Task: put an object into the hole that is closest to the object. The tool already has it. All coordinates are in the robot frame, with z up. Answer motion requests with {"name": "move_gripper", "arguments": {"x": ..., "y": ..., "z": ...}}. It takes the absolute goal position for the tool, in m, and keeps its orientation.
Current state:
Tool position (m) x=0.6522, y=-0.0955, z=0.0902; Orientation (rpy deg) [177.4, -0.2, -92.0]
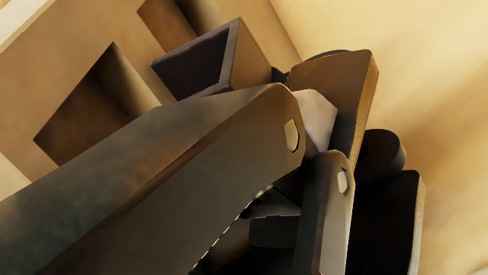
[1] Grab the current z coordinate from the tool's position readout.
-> 0.0902 m

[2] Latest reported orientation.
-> [177.4, -0.2, -92.0]
